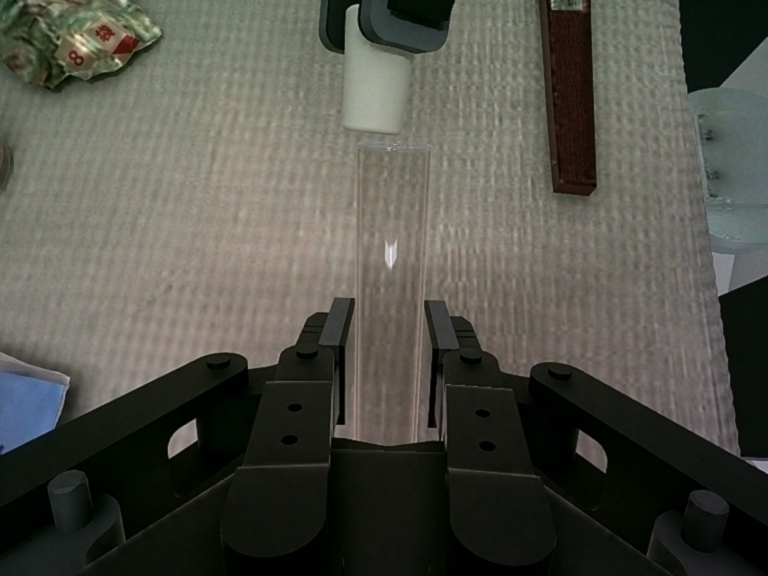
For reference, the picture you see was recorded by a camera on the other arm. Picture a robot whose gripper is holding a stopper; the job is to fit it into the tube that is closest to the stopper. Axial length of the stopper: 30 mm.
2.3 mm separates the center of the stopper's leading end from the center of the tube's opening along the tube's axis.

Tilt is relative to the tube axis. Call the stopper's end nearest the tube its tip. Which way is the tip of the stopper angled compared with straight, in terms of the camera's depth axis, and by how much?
Toward the camera, 4°
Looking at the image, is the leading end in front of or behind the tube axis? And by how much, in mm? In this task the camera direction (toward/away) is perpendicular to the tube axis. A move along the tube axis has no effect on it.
Hard to tell from this view: probably between 3.0 mm in front and 13.0 mm behind. I'd look again from closer, or from another side.
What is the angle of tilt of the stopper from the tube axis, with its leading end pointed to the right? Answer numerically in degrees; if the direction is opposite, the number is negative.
-5
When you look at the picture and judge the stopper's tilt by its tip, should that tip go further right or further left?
The tip should go further right.
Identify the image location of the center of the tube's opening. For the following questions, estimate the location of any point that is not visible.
[394, 144]
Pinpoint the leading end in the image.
[371, 132]
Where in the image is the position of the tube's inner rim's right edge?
[428, 144]
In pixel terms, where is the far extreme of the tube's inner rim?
[393, 141]
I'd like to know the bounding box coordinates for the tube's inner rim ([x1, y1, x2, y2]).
[360, 141, 427, 146]
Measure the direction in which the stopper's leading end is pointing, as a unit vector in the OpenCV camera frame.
[-0.11, 0.96, 0.26]
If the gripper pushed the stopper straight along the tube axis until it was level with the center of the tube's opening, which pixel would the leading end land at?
[371, 141]
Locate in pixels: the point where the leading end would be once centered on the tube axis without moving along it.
[394, 134]
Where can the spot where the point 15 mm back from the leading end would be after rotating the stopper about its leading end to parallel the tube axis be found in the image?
[372, 73]
